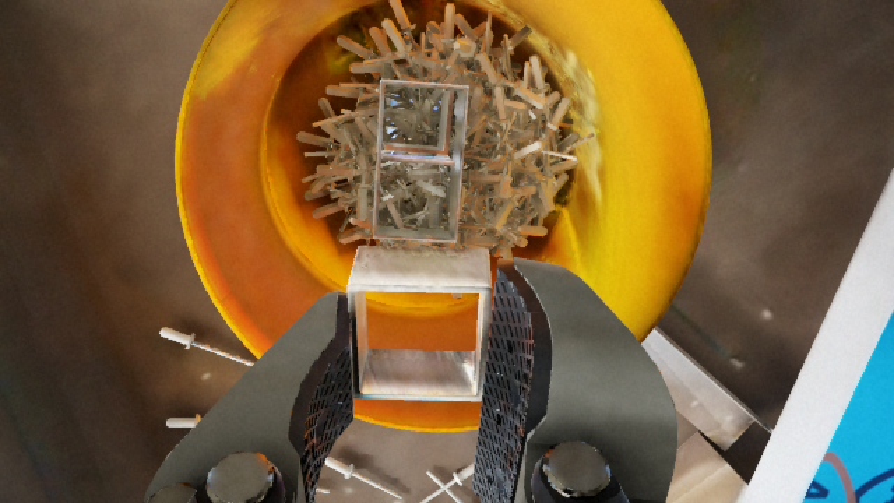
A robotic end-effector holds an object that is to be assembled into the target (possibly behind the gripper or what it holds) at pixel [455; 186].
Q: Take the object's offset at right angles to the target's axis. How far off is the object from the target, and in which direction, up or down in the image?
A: 21 mm down
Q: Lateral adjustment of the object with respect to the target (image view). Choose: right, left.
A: Right
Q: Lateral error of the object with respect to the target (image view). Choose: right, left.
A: Left
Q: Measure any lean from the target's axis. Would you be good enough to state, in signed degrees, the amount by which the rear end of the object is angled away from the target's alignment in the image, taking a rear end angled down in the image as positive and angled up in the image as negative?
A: +17.0°
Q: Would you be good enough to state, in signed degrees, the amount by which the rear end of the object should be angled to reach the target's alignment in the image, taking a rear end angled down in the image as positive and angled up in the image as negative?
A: -17.0°
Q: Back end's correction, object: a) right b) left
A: a
